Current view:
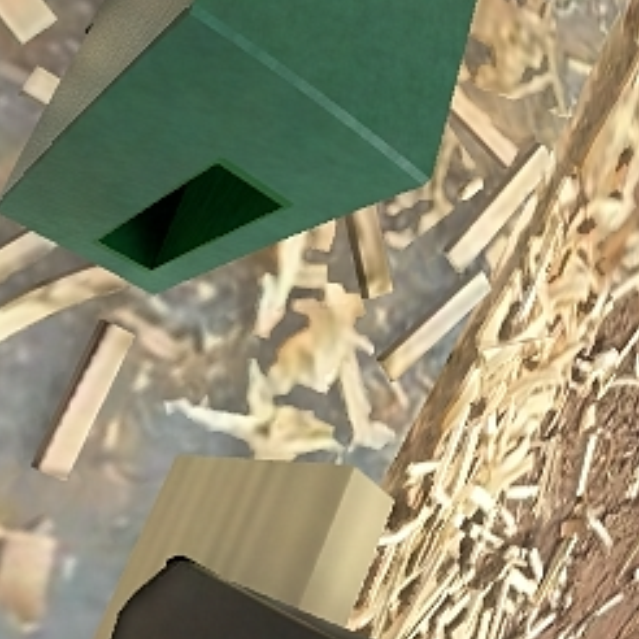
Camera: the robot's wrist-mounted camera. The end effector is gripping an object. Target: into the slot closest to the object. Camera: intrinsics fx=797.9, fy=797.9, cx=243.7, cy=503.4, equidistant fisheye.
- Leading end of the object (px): (276,474)
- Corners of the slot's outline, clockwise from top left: (96,241), (217,162), (284,206), (151,270)
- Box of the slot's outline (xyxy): [96, 162, 284, 270]
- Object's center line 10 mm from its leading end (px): (242,552)
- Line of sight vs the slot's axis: 63°
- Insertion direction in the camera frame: [0.31, -0.94, 0.17]
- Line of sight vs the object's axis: 73°
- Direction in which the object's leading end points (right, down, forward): [0.39, -0.89, 0.24]
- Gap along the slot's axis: 23.5 mm
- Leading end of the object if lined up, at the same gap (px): (107,405)
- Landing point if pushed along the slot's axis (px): (332,298)

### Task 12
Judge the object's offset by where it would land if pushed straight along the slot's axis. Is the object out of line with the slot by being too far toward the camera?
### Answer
No

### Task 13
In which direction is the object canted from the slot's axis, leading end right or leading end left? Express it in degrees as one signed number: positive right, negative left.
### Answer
6

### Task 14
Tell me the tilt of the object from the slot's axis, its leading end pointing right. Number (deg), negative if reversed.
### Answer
6

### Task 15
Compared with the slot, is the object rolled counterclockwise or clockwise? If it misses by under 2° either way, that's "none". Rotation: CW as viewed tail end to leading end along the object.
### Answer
Clockwise

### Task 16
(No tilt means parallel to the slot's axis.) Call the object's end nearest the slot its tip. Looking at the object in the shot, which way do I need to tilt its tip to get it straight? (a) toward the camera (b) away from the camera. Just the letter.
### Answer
a

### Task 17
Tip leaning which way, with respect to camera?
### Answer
Away from the camera.
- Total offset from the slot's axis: 21.0 mm
